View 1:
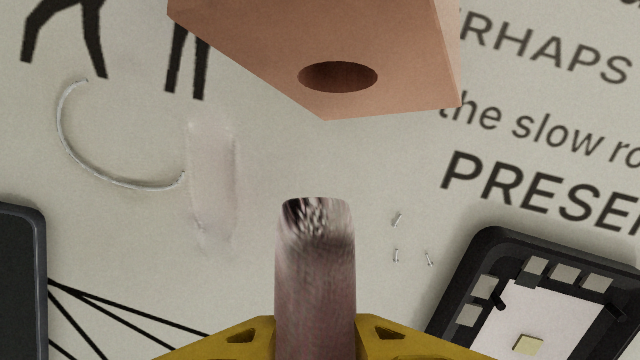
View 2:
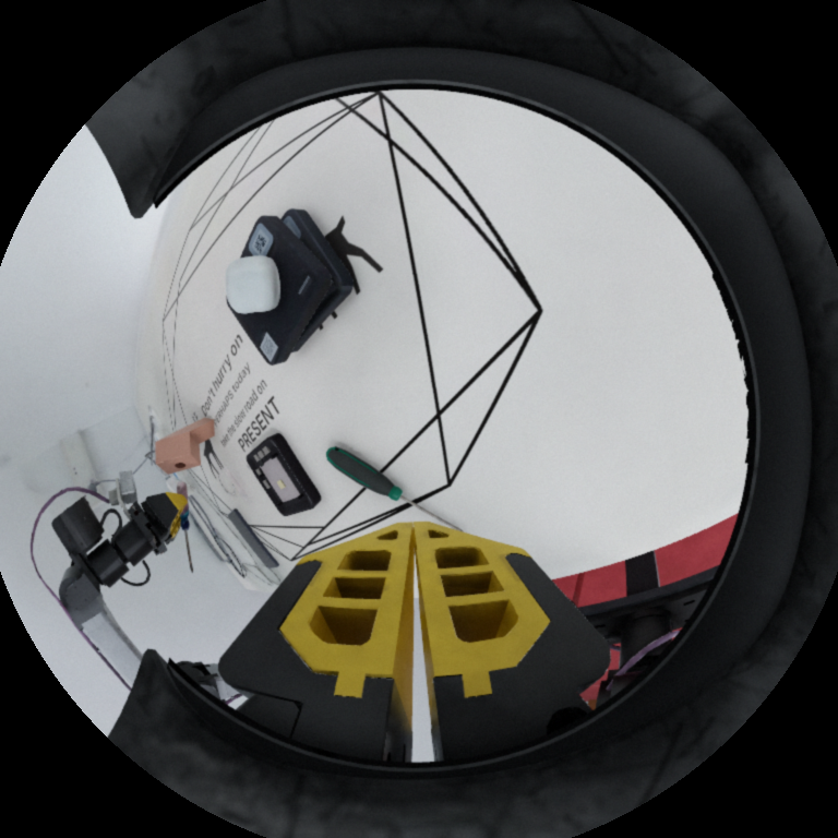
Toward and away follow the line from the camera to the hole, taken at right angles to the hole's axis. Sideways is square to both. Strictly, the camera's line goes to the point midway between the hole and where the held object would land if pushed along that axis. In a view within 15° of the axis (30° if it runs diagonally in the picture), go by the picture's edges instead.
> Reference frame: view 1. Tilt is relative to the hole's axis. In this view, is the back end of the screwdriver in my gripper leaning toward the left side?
No

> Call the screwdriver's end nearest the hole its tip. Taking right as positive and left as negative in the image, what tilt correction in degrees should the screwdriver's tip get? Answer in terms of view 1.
1.7°

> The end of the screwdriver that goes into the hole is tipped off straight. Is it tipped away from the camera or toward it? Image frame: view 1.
away

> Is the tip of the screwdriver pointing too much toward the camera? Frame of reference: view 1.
No

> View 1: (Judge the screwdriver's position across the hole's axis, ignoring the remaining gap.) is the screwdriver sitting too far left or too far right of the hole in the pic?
too far left

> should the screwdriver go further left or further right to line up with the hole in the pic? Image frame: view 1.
further right

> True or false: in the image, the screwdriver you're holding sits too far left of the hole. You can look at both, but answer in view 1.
True
